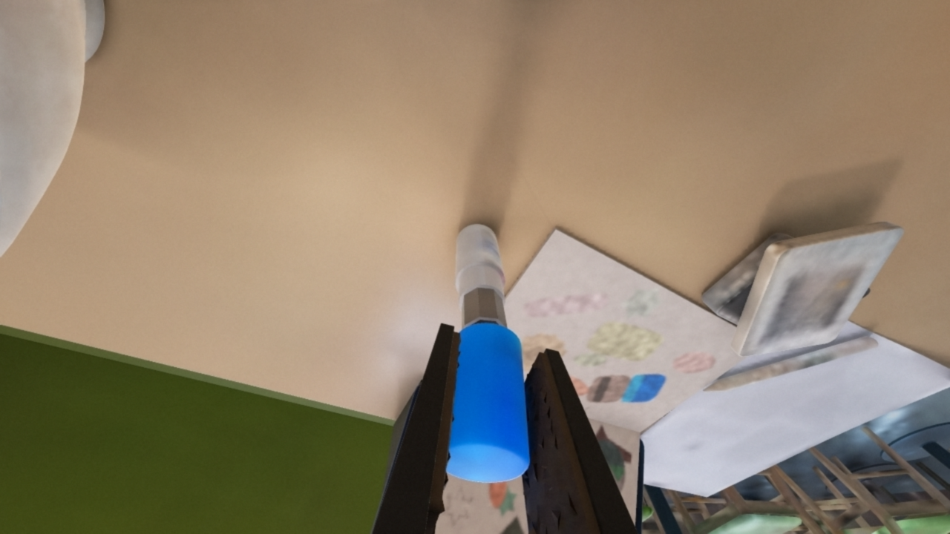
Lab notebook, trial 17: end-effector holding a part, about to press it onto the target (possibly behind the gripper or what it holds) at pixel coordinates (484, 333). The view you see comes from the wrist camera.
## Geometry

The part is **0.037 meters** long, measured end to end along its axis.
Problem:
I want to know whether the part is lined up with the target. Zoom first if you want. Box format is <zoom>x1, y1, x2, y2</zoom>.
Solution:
<zoom>300, 220, 580, 500</zoom>
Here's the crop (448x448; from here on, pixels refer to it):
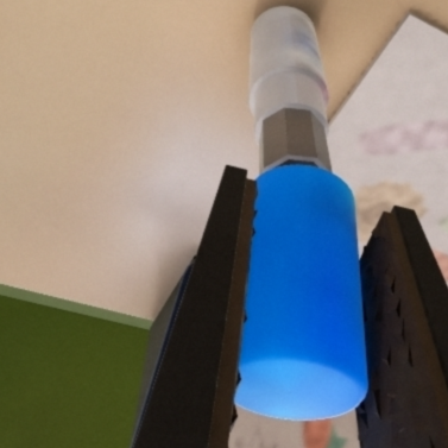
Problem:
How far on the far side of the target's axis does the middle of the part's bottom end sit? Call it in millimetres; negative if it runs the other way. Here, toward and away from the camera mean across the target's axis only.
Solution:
-7.3
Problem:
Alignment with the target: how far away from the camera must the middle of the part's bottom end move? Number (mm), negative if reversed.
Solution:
+7.3
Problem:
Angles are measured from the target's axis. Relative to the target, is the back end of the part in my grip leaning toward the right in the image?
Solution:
No
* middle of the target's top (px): (295, 182)
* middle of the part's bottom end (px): (299, 202)
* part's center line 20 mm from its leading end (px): (295, 288)
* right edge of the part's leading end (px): (355, 202)
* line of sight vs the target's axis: 46°
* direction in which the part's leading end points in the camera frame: [0.07, -0.57, 0.82]
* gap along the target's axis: 13.3 mm
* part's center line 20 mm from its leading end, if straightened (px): (307, 285)
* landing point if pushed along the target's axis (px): (296, 160)
